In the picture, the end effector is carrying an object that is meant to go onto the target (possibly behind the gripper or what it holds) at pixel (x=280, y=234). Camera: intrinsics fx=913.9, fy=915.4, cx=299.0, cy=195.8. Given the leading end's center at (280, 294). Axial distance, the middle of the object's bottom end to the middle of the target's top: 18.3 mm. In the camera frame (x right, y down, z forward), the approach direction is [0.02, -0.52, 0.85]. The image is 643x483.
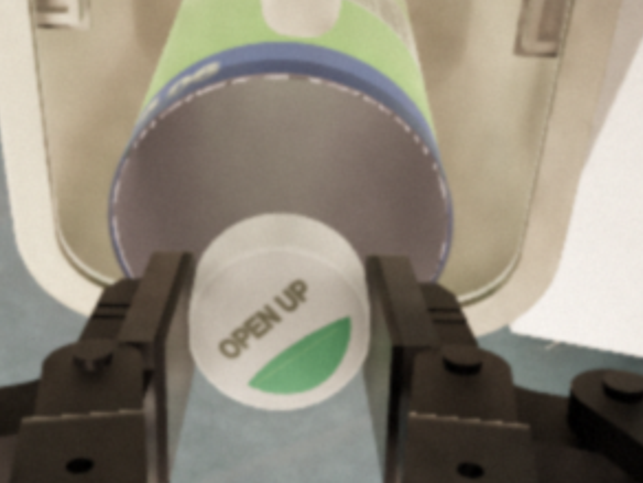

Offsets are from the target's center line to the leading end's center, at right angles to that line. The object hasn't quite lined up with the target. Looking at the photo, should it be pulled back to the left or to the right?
It should be pulled back to the left.
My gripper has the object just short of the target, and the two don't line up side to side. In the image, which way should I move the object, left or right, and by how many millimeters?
Left, 1 mm
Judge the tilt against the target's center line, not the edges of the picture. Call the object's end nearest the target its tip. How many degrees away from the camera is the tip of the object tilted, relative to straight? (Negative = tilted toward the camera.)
12°
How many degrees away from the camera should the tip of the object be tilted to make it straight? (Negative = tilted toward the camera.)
-12°
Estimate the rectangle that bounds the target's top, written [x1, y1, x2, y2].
[107, 74, 454, 365]
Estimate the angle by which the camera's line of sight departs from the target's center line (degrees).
34
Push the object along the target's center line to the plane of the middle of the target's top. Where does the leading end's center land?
(283, 236)
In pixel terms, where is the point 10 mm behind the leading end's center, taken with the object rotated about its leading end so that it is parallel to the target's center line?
(277, 331)
